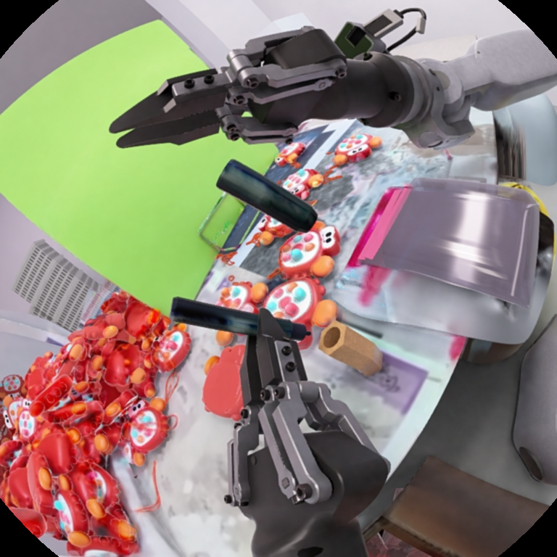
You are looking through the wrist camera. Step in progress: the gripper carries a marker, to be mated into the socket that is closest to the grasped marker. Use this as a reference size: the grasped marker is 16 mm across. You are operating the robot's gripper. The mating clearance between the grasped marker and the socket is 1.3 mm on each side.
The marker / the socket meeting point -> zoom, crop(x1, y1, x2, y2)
crop(210, 270, 350, 410)
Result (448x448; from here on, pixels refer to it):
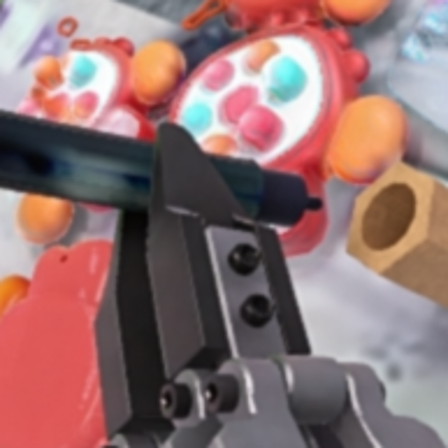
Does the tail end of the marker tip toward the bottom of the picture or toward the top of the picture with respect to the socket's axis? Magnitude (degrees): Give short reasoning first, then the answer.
Leading end at (321,204)
50 mm back along its center line: (124,173)
If it were straight, that would be at (147,108)
The difference has a component of 66.4 px toward the bottom of the picture
At about 4.84 px/mm, that's 66.4 / 4.84 = 13.7 mm
Its tail end leans asin(13.7 / 50) = 16° that way, so its leading end points toward the top of the picture
Final answer: down, 16 degrees
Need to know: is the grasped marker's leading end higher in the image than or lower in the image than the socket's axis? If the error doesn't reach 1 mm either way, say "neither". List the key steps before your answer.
Leading end at (321,204), socket at (388,216)
Gap along the axis ≈ 19.2 mm
Pushed straight in, it lands at (376,234)
Its miss has a component of 21.1 px toward the bottom of the picture
Scale that way ≈ 4.03 px/mm
Offset = 21.1 / 4.03 = 5.2 mm
Final answer: lower
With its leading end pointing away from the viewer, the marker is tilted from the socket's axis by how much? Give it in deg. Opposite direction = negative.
2
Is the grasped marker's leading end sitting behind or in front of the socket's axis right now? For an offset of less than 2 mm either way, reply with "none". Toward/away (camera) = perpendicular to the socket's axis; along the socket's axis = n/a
none
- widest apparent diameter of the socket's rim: 75 px
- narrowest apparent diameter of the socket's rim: 47 px
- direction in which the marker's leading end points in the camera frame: [0.87, 0.24, 0.44]
